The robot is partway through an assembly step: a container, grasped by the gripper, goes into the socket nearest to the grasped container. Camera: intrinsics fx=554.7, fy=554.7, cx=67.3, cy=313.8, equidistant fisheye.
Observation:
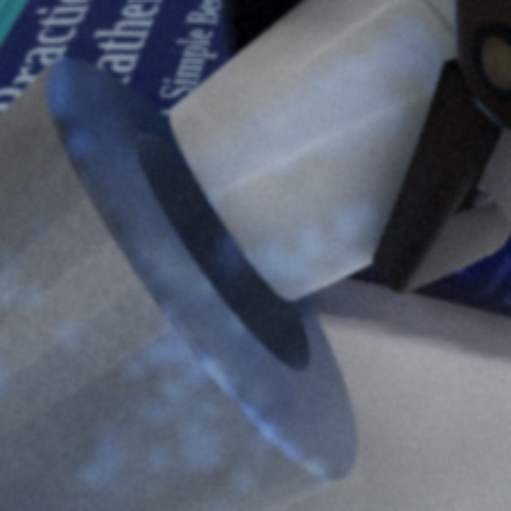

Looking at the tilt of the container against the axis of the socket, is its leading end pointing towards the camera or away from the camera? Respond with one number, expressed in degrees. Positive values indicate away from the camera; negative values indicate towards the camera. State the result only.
0

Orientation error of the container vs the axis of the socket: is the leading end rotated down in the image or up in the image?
up

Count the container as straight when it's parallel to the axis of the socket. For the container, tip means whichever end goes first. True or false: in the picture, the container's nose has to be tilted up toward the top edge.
False

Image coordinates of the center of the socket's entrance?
[232, 245]

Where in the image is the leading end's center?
[234, 203]

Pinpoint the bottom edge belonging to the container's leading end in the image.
[292, 299]

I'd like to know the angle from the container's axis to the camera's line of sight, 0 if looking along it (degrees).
81

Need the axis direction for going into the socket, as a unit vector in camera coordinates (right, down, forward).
[-0.69, 0.52, 0.50]

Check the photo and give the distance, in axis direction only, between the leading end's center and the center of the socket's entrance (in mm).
4

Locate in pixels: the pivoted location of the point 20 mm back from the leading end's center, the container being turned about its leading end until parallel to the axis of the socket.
[329, 132]

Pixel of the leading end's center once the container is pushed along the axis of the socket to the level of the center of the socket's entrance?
[215, 217]
